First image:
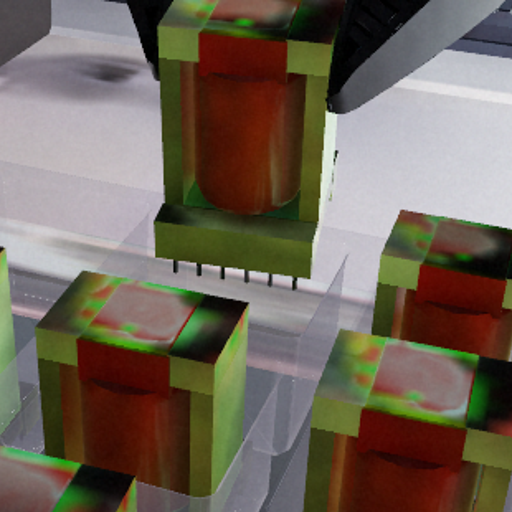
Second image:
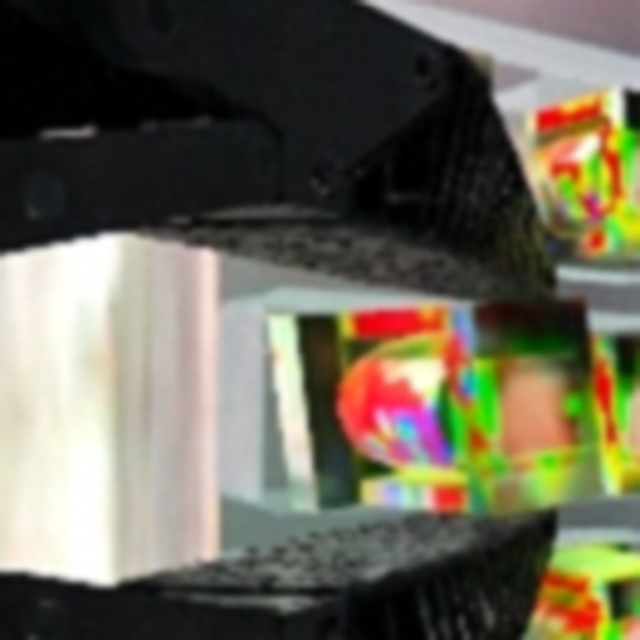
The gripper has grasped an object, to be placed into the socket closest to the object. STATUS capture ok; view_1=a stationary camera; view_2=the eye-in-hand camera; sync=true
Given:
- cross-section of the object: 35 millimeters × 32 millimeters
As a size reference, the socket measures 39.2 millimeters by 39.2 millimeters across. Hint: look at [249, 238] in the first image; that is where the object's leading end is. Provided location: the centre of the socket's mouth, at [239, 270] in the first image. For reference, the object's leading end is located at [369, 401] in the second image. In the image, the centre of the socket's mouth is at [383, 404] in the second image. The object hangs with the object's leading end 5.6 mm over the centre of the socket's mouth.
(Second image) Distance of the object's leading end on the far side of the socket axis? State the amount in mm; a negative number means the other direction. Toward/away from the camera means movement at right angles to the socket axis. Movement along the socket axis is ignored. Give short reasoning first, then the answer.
The second image: leading end at [369, 401], socket at [383, 404]
The first image: leading end at [249, 238], socket at [239, 270]
Let g be the gap along the axis, d the offset away from the second image's camera, and s the offset downward in the second image
s ≈ -0.4 mm
In the second image it looks -2.2 mm out along the axis: 0.36 g + 0.93 d = -2.2
In the first image it looks 6.9 mm out along the axis: 0.85 g - 0.48 d + 0.19 s = 6.9
Solving: g = 5.6 mm, d = -4.5 mm
Final answer: -4.5
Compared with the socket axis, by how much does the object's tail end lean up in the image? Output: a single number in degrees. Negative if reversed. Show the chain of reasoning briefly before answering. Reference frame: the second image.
Leading end at [369, 401]
50 mm back along its center line: [534, 403]
If it were straight, that would be at [500, 408]
The difference has a component of 6.9 px up in the image
At about 6.53 px/mm, that's 6.9 / 6.53 = 1.1 mm
Its tail end leans asin(1.1 / 50) = 1° that way, so its leading end points down in the image
Final answer: +1
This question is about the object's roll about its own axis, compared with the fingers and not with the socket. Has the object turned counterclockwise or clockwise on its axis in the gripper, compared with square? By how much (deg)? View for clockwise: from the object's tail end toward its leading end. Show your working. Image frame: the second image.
Across its leading end, its midline runs from [361, 329] to [378, 472]
Square in the fingers, that would run from [369, 329] to [370, 473]
So it's rolled about 7° counterclockwise
Final answer: counterclockwise, 7°
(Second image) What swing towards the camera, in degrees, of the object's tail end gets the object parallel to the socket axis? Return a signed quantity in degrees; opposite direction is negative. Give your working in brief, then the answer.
If it were straight, the object would be seen about 21° from end-on
It's seen about 27° from end-on
Its tail end leans 27 - 21 = 6° away from the camera, so its leading end points towards the camera
Final answer: +6
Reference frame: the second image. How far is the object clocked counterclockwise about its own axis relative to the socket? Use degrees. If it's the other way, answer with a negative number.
+8
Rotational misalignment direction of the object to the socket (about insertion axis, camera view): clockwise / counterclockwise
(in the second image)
counterclockwise
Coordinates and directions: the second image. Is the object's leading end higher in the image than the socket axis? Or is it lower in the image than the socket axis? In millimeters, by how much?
higher, 0.4 mm
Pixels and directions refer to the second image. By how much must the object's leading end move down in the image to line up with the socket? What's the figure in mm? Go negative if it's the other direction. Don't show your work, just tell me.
+0.4
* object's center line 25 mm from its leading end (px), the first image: [251, 138]
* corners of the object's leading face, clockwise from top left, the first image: [208, 192], [319, 207], [296, 290], [173, 273]
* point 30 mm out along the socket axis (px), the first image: [244, 142]
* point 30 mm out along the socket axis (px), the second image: [455, 408]
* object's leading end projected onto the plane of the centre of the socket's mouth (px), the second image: [357, 400]
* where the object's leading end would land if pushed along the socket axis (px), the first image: [248, 260]
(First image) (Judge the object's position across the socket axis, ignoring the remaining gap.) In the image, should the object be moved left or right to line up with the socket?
Left
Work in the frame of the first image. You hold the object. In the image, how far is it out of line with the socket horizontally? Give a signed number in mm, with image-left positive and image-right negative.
-2.0 mm
